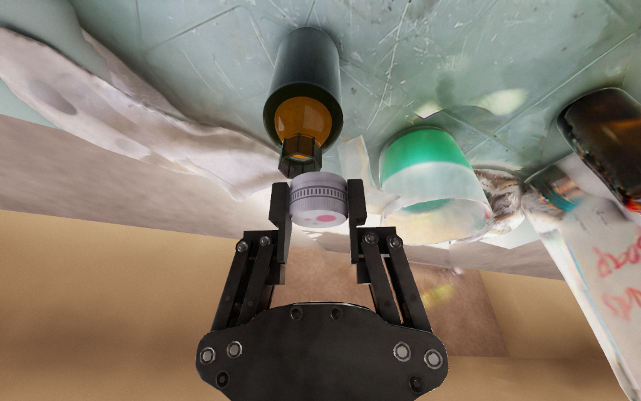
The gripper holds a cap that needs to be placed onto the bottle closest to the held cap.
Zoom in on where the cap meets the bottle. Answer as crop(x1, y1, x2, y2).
crop(240, 90, 390, 240)
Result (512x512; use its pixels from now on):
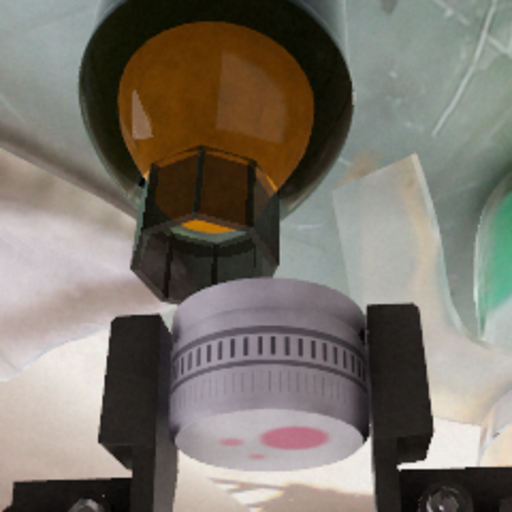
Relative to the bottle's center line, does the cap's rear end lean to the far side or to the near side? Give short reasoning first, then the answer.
Leading end at [268, 327]
10 mm back along its center line: [269, 388]
If it were straight, that would be at [267, 383]
The difference has a component of 6.4 px to the far side
At about 3.8 px/mm, that's 6.4 / 3.8 = 1.7 mm
Its rear end leans asin(1.7 / 10) = 10° that way, so its leading end points to the near side
=> Far side
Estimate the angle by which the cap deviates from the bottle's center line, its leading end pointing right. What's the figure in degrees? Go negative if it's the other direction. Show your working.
Leading end at [268, 327]
10 mm back along its center line: [269, 388]
If it were straight, that would be at [267, 383]
The difference has a component of 2.1 px right
At about 6.9 px/mm, that's 2.1 / 6.9 = 0.3 mm
Its rear end leans asin(0.3 / 10) = 2° that way, so its leading end points left
=> -2
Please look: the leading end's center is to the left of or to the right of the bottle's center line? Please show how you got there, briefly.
Leading end at [268, 327], bottle at [204, 267]
Gap along the axis ≈ 11.8 mm
Pushed straight on, it lands at [270, 267]
Its miss has a component of 65.6 px right
Scale that way ≈ 6.31 px/mm
Offset = 65.6 / 6.31 = 10.4 mm
=> Right
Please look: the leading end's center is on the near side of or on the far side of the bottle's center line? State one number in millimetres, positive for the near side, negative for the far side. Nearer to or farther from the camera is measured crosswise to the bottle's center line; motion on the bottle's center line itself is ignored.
+0.9
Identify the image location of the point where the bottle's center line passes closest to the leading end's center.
[199, 327]
